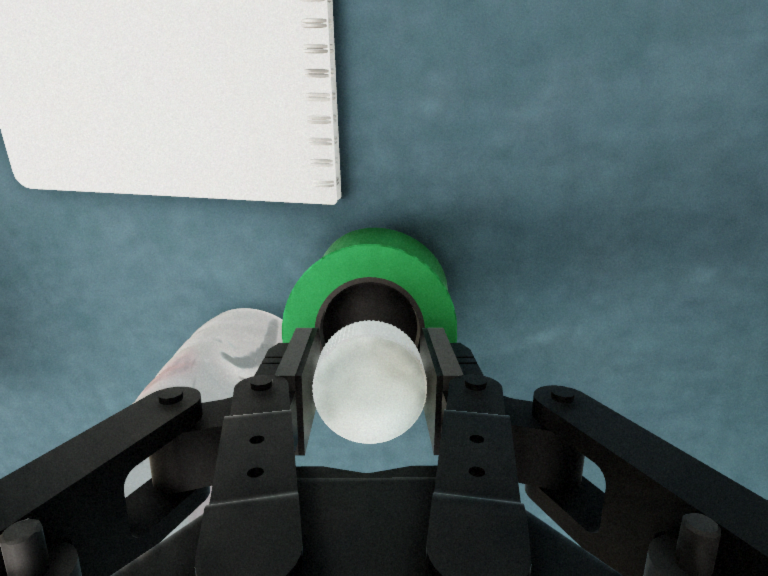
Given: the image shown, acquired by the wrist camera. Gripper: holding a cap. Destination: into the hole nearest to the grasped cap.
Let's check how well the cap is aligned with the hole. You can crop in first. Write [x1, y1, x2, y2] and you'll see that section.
[250, 260, 490, 500]
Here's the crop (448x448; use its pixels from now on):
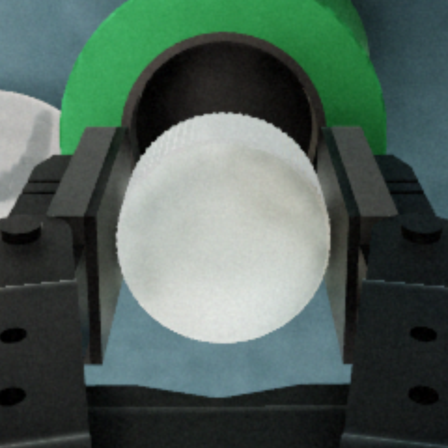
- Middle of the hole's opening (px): (223, 134)
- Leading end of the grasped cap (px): (224, 207)
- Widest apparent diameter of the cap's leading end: 196 px
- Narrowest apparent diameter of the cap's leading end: 188 px
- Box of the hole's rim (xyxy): [130, 41, 317, 226]
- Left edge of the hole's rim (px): (130, 135)
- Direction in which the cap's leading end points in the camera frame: [-0.02, -0.15, 0.99]
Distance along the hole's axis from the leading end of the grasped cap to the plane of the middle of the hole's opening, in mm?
Hard to tell from nearly end-on: roughly 11 to 30 mm. A side view would help.
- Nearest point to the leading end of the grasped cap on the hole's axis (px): (223, 152)
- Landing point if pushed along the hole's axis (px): (225, 184)
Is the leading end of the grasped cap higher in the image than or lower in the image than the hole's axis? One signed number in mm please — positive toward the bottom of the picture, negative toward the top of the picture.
9.4
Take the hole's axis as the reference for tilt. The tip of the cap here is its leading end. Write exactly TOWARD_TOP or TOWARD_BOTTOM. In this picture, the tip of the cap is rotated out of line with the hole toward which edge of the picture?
TOWARD_TOP
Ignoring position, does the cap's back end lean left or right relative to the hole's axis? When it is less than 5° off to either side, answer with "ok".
ok
